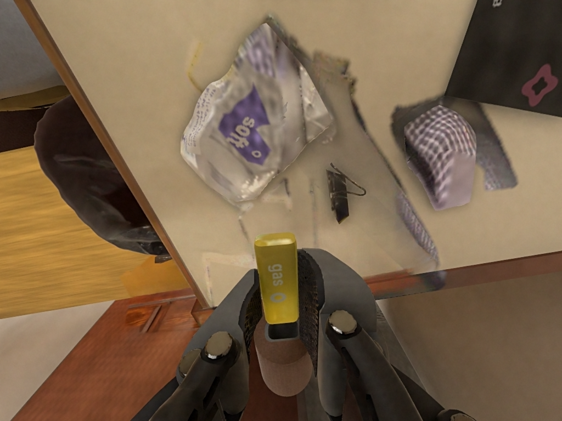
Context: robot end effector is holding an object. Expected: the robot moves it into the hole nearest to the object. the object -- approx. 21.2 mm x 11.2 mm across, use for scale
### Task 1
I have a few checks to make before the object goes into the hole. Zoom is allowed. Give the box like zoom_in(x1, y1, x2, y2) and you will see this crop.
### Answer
zoom_in(220, 210, 400, 390)
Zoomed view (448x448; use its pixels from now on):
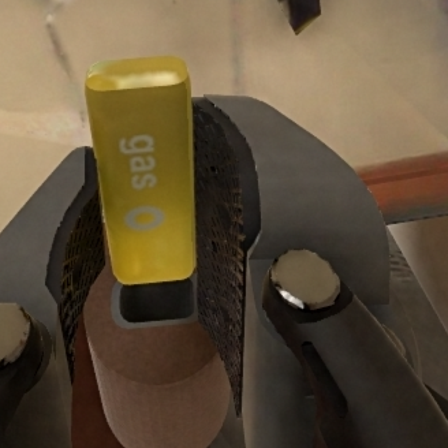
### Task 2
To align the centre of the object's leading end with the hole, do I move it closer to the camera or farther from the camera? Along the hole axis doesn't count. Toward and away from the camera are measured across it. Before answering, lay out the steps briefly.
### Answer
Leading end at (154, 265), hole at (157, 297)
Gap along the axis ≈ 25.6 mm
Pushed straight in, it lands at (159, 321)
Its miss has a component of 23.9 px closer to the camera
Scale that way ≈ 3.63 px/mm
Offset = 23.9 / 3.63 = 6.6 mm
Answer: farther
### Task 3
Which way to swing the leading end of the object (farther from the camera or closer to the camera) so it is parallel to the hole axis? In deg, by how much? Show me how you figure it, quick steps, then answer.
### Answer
Leading end at (154, 265)
50 mm back along its center line: (140, 113)
If it were straight, that would be at (139, 114)
The difference has a component of 1.1 px farther from the camera
At about 3.19 px/mm, that's 1.1 / 3.19 = 0.3 mm
Its rear end leans asin(0.3 / 50) = 0° that way
Answer: 0°
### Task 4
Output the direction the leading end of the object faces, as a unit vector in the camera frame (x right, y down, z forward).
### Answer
[0.06, 0.89, 0.44]
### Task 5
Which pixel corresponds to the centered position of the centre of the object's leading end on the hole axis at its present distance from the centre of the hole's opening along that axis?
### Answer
(152, 241)
